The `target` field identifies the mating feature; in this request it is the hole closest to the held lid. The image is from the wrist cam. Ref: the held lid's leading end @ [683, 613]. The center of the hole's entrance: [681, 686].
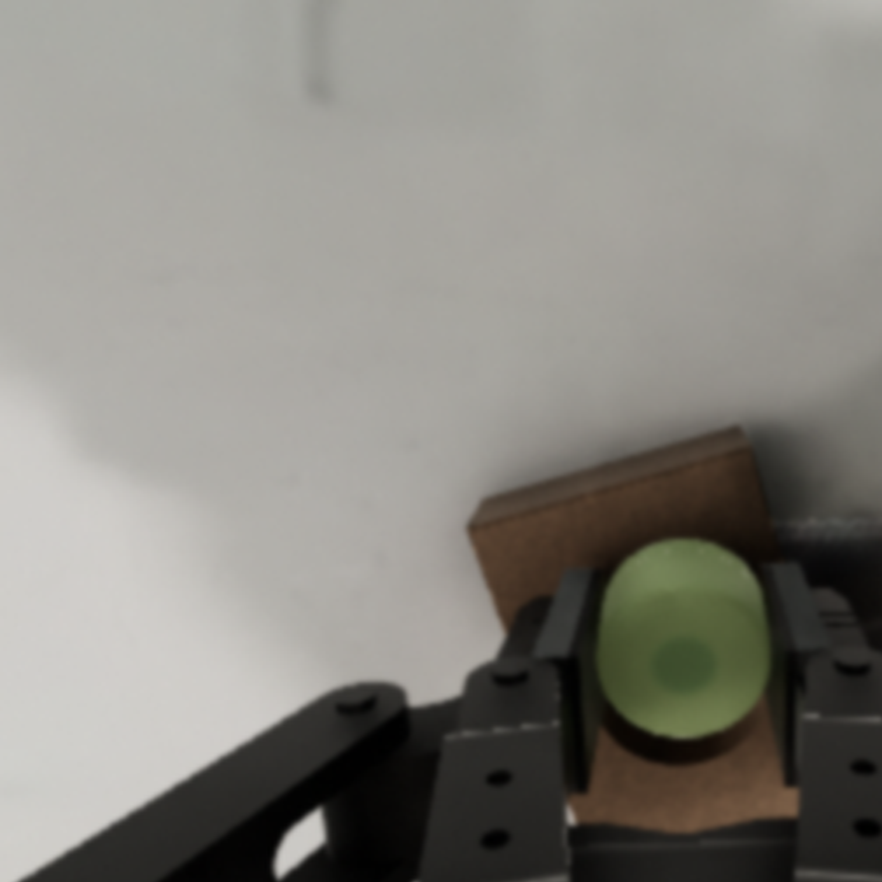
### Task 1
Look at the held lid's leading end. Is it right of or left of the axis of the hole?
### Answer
Right

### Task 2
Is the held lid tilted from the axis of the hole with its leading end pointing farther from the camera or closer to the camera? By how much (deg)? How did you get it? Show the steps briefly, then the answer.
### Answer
If it were straight, the held lid would be seen about 24° from end-on
It's seen about 27° from end-on
Its tail end leans 27 - 24 = 3° farther from the camera, so its leading end points closer to the camera
So: Closer, 3°

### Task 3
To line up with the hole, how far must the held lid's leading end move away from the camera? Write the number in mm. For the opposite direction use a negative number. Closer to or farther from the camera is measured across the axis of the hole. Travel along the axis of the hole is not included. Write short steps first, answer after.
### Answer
Leading end at [683, 613], hole at [681, 686]
Gap along the axis ≈ 5.6 mm
Pushed straight in, it lands at [681, 601]
Its miss has a component of 84.1 px closer to the camera
Scale that way ≈ 4.84 px/mm
Offset = 84.1 / 4.84 = 17.4 mm
So: 17.4
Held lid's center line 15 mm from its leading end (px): [683, 656]
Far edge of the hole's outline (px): [692, 764]
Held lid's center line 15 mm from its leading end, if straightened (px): [689, 650]
